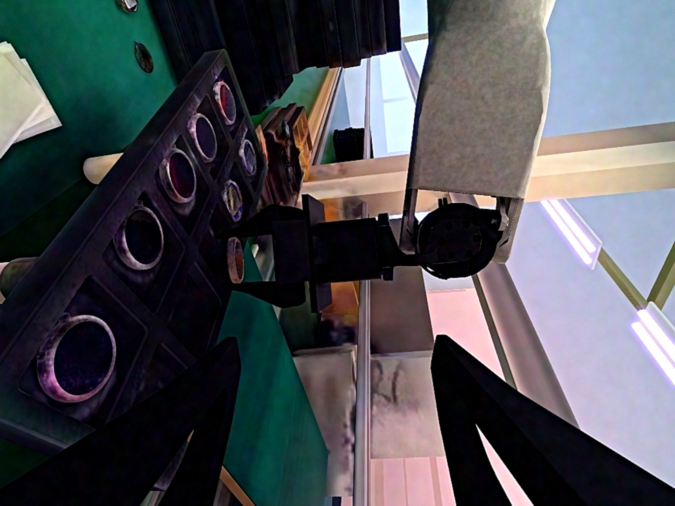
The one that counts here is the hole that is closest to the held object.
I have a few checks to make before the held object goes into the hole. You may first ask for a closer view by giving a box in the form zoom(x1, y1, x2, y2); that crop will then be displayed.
zoom(90, 130, 310, 350)
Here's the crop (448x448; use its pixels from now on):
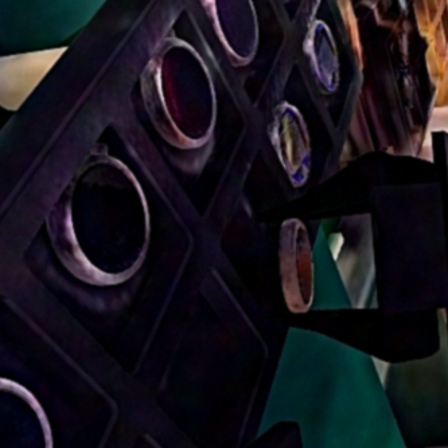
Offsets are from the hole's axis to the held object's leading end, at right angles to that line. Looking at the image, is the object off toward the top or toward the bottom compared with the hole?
It's off toward the bottom of the image.
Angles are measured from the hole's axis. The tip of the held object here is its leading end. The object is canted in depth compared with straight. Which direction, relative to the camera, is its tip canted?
Toward the camera
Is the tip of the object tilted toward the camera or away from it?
toward
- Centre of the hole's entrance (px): (267, 238)
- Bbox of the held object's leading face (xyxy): [276, 220, 297, 312]
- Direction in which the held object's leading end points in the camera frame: [-0.99, 0.08, -0.07]
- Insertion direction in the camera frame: [-0.98, 0.08, 0.15]
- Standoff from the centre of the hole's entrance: 0.96 cm
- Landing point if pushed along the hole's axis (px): (268, 268)
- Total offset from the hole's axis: 1.46 cm
